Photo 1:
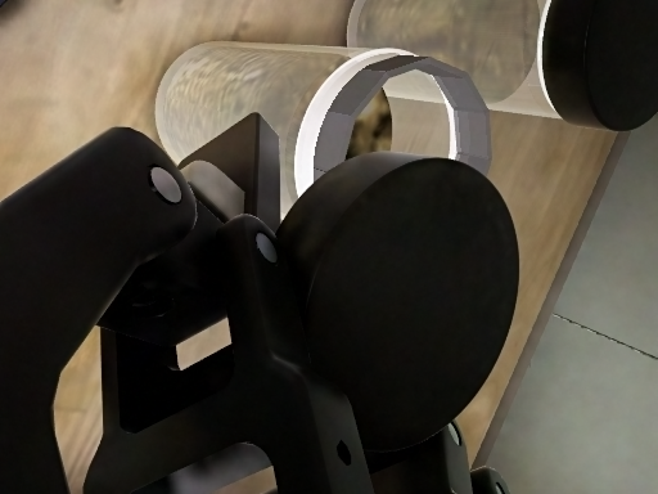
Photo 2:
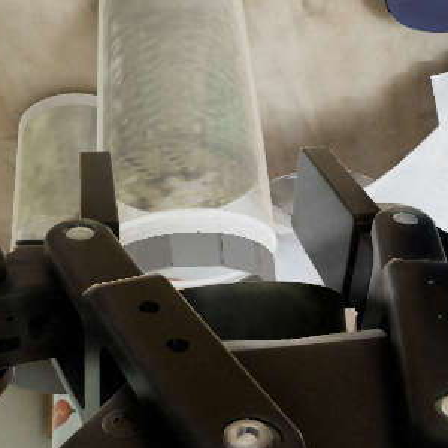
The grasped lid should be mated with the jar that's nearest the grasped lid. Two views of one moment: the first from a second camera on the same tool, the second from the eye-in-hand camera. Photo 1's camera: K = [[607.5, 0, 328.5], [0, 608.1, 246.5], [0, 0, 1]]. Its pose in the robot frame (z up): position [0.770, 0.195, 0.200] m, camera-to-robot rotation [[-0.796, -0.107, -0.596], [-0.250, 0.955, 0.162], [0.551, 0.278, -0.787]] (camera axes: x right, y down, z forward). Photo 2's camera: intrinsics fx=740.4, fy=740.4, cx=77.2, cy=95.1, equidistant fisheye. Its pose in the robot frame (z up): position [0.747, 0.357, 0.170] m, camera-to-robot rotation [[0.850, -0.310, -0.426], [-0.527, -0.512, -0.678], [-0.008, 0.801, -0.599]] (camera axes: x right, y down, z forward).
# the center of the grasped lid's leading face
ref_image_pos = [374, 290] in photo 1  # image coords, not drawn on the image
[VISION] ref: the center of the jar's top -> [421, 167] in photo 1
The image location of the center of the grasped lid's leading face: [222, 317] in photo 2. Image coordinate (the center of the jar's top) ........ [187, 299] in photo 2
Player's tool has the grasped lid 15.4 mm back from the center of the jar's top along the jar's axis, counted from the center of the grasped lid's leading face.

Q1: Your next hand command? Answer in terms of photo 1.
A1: Tilt the grasped lid's tail end 5.1° toward the bottom of the picture, pivoting on its leading end. Shift the grasped lid 26 mm toward the top of the picture and 14 mm away from the viewer. Then slide it straight on.

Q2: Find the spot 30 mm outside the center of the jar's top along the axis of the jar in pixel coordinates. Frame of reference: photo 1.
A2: [536, 196]

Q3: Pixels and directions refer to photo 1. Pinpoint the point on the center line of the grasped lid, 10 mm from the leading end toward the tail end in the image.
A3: [413, 305]

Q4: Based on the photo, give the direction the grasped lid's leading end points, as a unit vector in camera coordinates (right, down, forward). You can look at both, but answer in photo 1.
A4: [-0.59, -0.20, 0.78]

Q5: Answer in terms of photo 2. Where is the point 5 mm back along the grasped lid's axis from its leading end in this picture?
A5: [224, 340]

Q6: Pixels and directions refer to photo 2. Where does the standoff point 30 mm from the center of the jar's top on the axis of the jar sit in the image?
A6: [194, 416]

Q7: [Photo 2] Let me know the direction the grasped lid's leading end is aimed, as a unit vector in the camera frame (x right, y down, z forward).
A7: [-0.01, -0.85, 0.53]

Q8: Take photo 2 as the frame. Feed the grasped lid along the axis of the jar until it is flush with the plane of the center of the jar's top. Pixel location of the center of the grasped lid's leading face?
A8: [216, 250]

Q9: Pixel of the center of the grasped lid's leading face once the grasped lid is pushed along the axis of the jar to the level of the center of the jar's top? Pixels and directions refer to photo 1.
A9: [328, 264]

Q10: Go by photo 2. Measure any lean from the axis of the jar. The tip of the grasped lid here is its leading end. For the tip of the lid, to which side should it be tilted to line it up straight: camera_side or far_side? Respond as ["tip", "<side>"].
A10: ["tip", "far_side"]

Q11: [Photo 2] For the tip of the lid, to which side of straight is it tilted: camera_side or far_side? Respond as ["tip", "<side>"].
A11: ["tip", "camera_side"]

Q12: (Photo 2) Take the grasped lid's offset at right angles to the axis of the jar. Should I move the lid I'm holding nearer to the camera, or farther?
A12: I should move it farther.

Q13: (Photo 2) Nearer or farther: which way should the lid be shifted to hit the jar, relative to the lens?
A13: Farther
